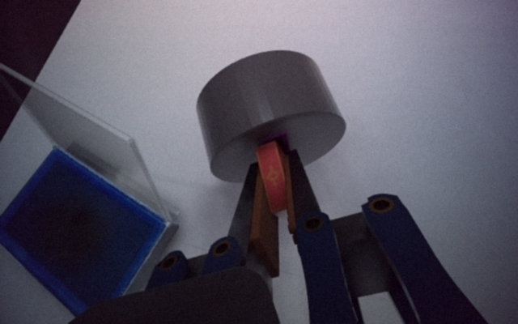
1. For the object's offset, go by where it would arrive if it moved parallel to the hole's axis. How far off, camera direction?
4.0 mm too close to the camera.

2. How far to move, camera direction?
4.0 mm away from the camera.

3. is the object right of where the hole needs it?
no

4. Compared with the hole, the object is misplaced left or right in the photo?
Left

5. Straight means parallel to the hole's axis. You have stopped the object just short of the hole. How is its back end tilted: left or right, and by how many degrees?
Left, 4°

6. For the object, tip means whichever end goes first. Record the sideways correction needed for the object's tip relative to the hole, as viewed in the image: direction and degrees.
Left, 4°

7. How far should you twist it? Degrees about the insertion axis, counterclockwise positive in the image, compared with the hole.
-8

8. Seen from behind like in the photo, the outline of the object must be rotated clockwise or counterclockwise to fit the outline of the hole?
clockwise
